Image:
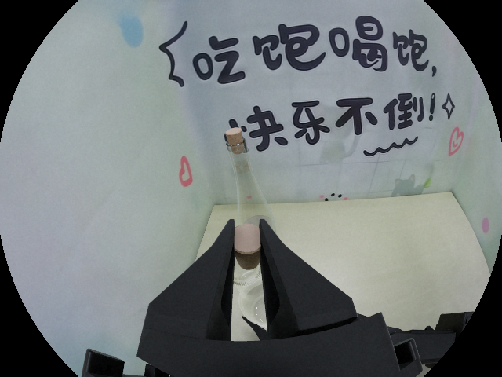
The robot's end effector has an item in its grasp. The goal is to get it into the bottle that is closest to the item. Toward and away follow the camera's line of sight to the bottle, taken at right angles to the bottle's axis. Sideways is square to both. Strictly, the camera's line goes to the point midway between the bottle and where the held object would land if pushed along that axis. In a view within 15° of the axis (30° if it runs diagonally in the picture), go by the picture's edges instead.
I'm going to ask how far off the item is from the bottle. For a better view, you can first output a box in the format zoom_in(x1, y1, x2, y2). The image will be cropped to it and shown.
zoom_in(200, 210, 300, 310)
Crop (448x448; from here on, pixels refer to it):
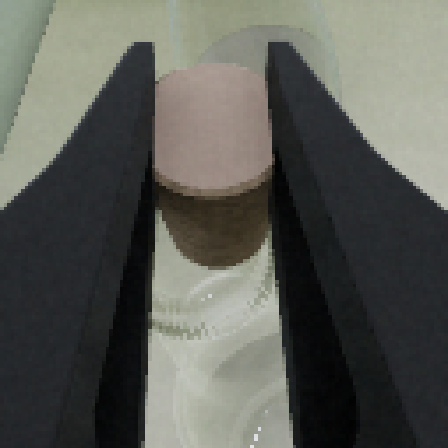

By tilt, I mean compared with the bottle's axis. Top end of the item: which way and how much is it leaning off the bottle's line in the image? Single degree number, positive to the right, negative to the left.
9°

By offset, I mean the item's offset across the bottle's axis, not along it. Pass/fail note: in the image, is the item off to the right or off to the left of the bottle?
Off to the right

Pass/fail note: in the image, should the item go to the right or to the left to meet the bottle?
To the left
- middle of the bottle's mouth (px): (181, 237)
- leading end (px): (219, 226)
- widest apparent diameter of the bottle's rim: 124 px
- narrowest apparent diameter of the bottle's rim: 108 px
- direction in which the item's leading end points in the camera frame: [0.02, 0.76, 0.65]
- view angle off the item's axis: 26°
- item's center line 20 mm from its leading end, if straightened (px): (193, 173)
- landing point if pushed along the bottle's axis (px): (221, 232)
